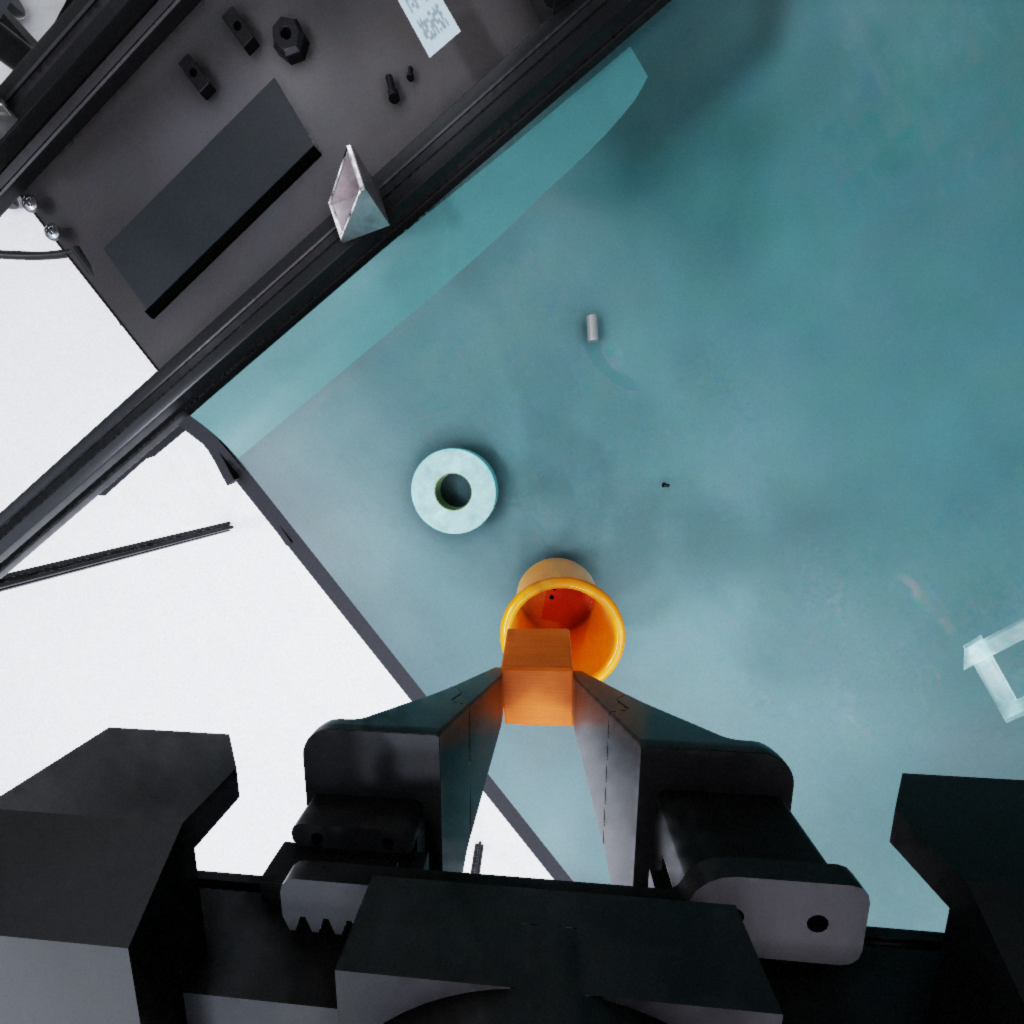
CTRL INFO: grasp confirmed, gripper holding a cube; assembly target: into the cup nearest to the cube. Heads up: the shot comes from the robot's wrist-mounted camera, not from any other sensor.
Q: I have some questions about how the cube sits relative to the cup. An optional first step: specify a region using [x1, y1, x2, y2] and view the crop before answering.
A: [390, 490, 670, 770]
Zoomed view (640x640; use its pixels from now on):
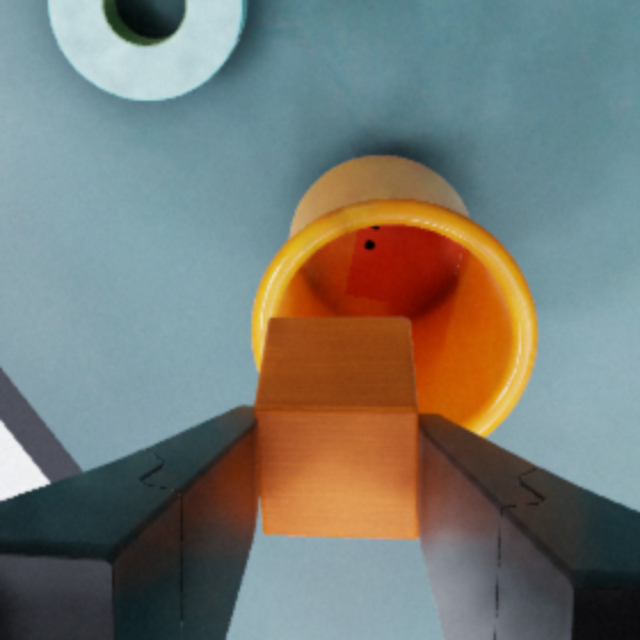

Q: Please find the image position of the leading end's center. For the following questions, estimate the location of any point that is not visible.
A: (340, 374)

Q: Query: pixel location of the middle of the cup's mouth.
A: (393, 339)

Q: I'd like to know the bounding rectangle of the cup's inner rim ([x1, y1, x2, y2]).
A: [273, 223, 516, 450]

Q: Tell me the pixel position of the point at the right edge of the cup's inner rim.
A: (517, 333)

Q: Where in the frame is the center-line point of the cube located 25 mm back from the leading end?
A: (337, 476)

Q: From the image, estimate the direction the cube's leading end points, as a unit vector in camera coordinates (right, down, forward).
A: [0.09, -0.30, 0.95]

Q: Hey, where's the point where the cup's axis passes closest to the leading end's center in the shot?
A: (401, 398)

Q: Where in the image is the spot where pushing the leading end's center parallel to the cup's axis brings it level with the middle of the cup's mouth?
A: (340, 318)

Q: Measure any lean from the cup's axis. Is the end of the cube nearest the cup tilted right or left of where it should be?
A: right

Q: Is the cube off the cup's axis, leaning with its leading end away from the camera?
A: no

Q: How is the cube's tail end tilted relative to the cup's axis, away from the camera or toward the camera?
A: away

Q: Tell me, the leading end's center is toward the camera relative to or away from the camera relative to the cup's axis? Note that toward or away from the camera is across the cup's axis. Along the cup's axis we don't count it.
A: toward

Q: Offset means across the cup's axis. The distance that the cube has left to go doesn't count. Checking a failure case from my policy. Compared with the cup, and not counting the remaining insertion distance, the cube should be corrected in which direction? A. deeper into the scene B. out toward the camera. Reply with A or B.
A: A

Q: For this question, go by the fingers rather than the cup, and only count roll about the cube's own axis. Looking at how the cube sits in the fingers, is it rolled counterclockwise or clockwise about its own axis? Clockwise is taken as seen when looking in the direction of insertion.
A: counterclockwise

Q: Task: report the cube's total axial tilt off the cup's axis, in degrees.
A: 8 degrees
